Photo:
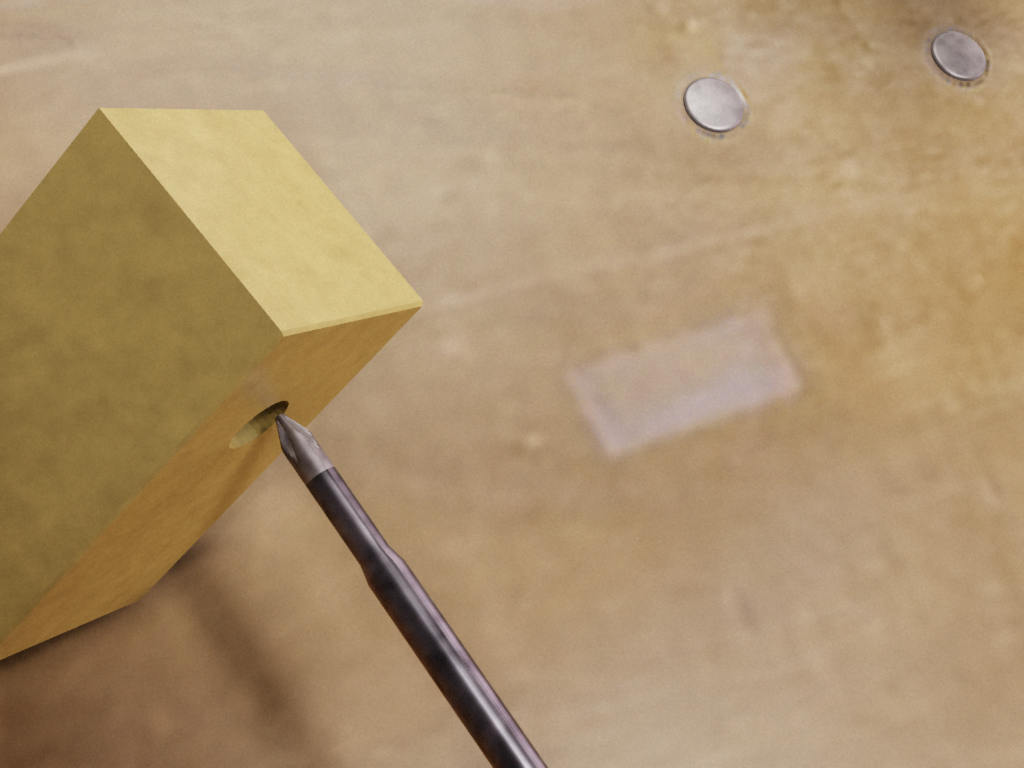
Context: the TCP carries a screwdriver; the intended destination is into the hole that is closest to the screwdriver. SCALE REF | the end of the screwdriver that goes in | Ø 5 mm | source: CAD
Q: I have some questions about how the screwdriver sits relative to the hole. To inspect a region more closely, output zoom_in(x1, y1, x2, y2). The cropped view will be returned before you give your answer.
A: zoom_in(170, 350, 420, 600)
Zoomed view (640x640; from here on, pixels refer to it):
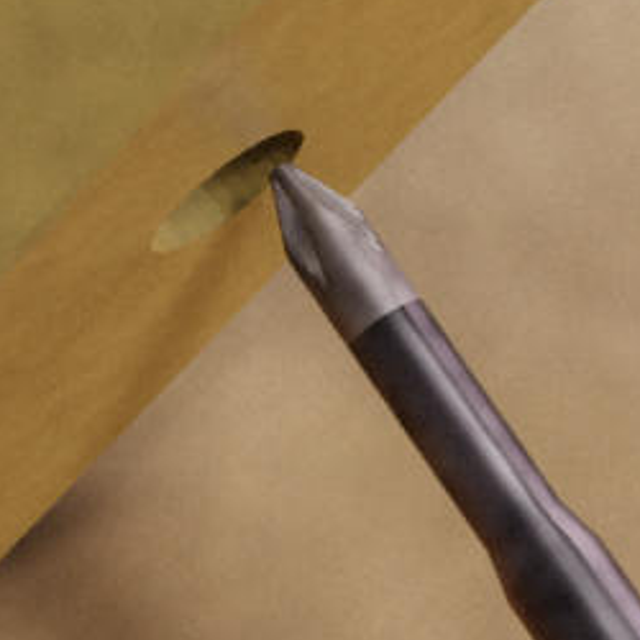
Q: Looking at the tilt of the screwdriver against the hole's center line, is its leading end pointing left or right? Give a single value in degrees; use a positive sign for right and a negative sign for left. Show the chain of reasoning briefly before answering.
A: Leading end at x=279, y=169
30 mm back along its center line: x=575, y=600
If it were straight, that would be at x=608, y=577
The difference has a component of 40.1 px left
At about 18.13 px/mm, that's 40.1 / 18.13 = 2.2 mm
Its rear end leans asin(2.2 / 30) = 4° that way, so its leading end points right
Final answer: 4
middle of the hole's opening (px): x=228, y=191
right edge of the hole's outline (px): x=303, y=132
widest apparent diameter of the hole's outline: 189 px
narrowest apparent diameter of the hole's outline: 46 px
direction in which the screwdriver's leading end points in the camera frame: [-0.58, -0.79, 0.19]
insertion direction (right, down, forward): [-0.64, -0.75, 0.17]
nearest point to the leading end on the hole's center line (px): x=236, y=201
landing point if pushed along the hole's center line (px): x=270, y=159
